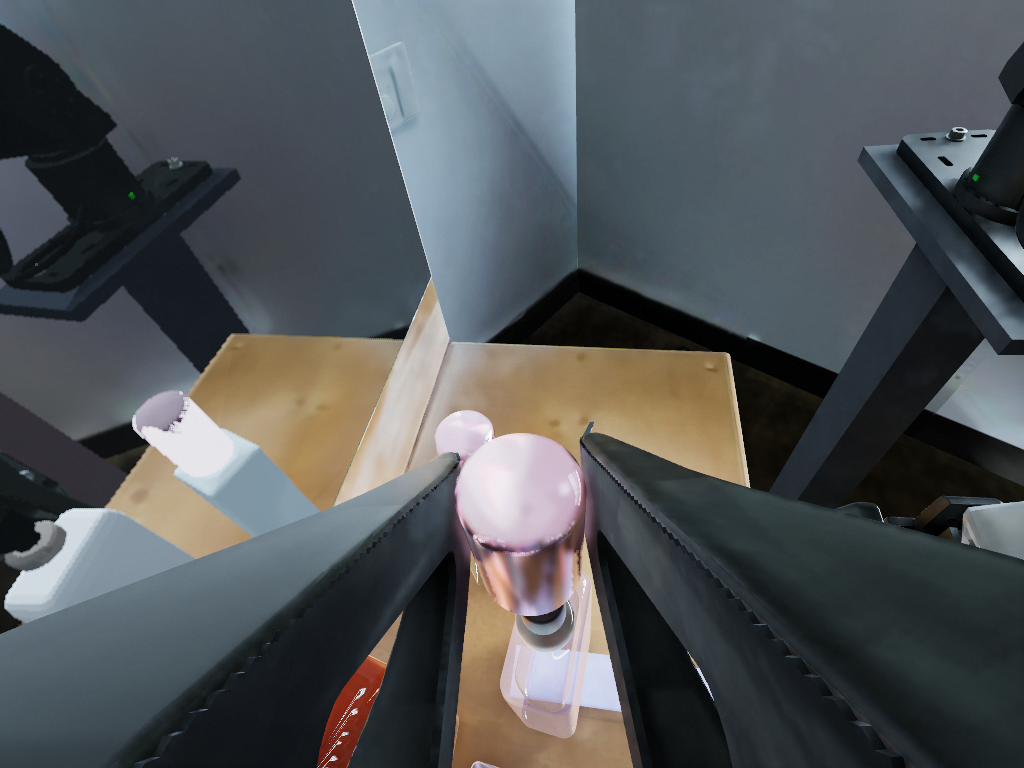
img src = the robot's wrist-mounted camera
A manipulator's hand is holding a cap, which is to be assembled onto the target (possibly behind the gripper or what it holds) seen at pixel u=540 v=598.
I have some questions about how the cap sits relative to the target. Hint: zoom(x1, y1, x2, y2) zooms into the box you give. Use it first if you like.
zoom(390, 420, 650, 680)
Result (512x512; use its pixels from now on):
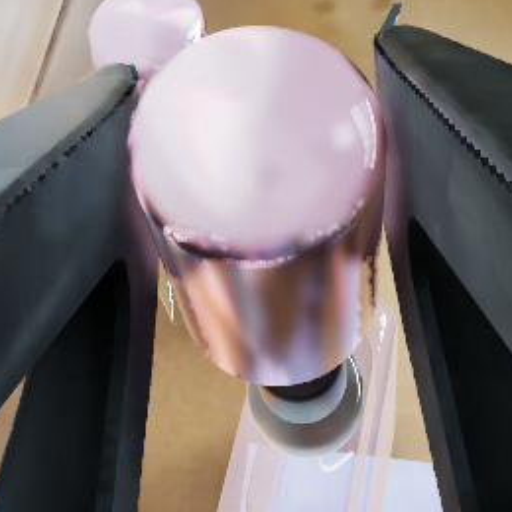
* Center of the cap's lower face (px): [277, 280]
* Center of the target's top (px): [296, 350]
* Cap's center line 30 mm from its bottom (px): [254, 128]
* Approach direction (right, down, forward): [0.11, 0.65, 0.76]
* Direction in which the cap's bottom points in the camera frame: [0.08, 0.64, 0.76]
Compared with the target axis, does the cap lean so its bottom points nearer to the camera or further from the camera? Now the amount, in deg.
Further, 1°
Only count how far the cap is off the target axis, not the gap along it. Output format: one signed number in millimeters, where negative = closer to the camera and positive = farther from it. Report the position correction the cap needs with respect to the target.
3.0
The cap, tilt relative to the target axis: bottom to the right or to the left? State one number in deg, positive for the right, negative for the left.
-1
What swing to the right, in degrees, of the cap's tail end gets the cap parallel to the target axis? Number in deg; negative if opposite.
-1
